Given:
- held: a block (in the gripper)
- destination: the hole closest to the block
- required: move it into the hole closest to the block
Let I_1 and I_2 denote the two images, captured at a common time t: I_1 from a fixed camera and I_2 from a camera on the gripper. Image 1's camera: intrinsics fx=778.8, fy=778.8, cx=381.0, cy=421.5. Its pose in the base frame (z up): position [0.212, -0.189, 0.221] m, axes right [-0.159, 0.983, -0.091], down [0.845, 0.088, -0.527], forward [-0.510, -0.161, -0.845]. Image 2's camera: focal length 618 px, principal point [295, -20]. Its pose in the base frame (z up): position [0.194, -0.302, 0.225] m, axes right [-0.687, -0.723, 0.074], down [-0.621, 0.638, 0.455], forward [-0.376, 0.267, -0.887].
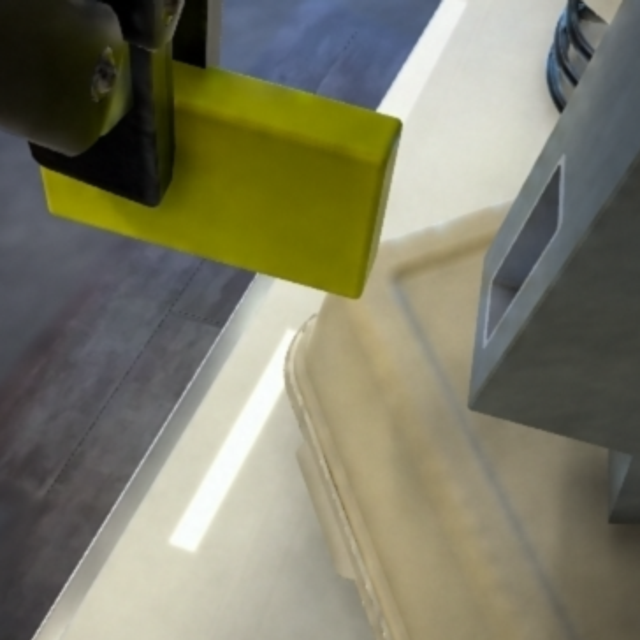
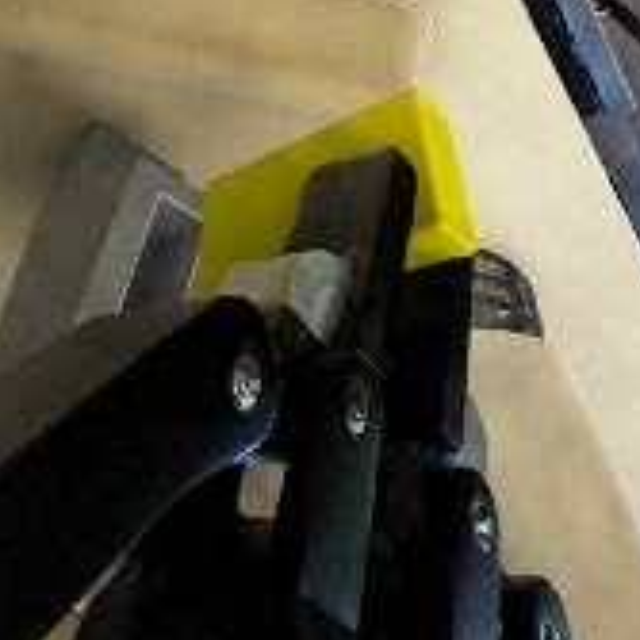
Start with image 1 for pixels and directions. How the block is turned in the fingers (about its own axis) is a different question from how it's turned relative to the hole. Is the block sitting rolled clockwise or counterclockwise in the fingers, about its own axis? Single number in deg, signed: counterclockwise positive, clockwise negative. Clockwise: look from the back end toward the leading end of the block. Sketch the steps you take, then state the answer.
Across its leading end, its midline runs from [368, 280] to [396, 138]
Square in the fingers, that would run from [374, 263] to [389, 156]
So it's rolled about 17° counterclockwise
Final answer: 17
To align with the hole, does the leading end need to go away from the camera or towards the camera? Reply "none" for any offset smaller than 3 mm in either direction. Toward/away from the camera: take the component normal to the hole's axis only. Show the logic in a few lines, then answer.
Image 1: leading end at [381, 215], hole at [520, 257]
Image 2: leading end at [219, 251], hole at [165, 267]
Let g be the gap along the axis, d the offset away from image 1's camera, and s the offset downward in image 1
s ≈ 0.1 mm
In image 1 it looks 24.7 mm out along the axis: 0.97 g + 0.24 d = 24.7
In image 2 it looks 12.3 mm out along the axis: 0.59 g + 0.8 d - 0.09 s = 12.3
Solving: g = 26.5 mm, d = -4.2 mm
Final answer: Away
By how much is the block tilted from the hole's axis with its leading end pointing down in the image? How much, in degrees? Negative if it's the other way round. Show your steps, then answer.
Leading end at [381, 215]
30 mm back along its center line: [212, 167]
If it were straight, that would be at [207, 161]
The difference has a component of 4.8 px down in the image
At about 6.16 px/mm, that's 4.8 / 6.16 = 0.8 mm
Its back end leans asin(0.8 / 30) = 2° that way, so its leading end points up in the image
Final answer: -2
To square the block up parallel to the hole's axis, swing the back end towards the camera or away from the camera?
Towards
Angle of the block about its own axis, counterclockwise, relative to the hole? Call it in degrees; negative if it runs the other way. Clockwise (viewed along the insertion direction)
8
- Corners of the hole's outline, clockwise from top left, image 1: [560, 160], [557, 228], [485, 343], [492, 280]
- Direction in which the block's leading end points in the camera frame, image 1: [0.96, 0.27, -0.02]
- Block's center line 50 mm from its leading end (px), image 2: [408, 178]
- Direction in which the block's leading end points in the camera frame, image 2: [-0.78, 0.47, 0.42]
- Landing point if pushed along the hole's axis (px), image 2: [152, 273]
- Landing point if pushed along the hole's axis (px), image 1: [526, 260]
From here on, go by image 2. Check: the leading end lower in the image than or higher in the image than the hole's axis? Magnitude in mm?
Lower, 0.4 mm
